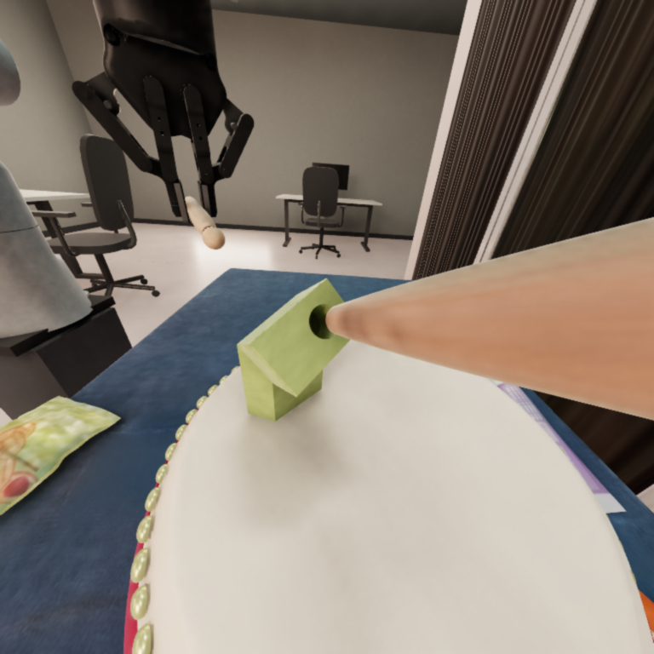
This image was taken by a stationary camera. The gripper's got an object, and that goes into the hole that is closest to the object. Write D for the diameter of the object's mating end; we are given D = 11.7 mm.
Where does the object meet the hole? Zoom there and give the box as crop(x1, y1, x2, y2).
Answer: crop(280, 250, 440, 410)
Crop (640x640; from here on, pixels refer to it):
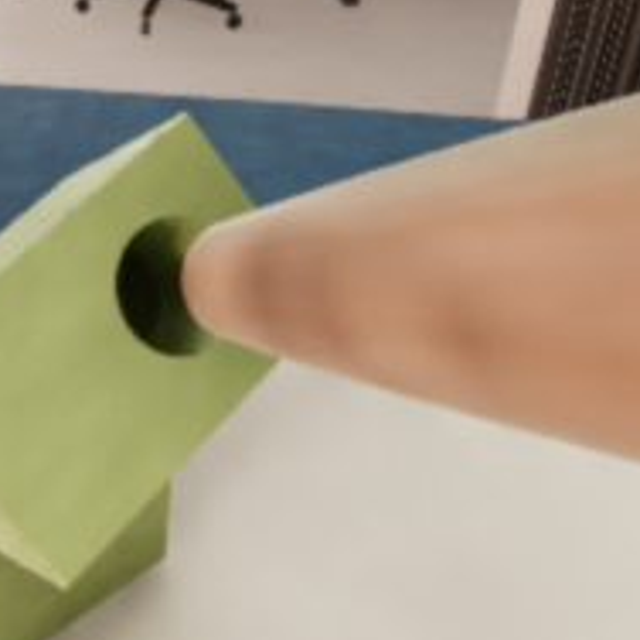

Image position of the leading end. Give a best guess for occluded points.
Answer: (228, 279)

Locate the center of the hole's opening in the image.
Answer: (180, 286)

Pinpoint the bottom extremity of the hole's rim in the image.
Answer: (193, 355)

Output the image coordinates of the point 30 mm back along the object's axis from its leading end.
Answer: (462, 279)

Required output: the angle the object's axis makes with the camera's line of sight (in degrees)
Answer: 24°

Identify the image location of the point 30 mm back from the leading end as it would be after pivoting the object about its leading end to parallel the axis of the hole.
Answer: (507, 227)

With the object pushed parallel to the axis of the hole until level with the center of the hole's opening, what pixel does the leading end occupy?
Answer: (180, 288)

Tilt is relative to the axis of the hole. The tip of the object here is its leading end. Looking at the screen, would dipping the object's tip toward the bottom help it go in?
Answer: Yes

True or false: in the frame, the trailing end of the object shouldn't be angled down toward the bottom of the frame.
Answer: True

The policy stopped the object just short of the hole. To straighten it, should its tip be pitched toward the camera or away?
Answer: Its tip should be pitched toward the camera.

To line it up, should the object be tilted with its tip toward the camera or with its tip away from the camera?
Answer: Tilt it 7° with its tip toward the camera.
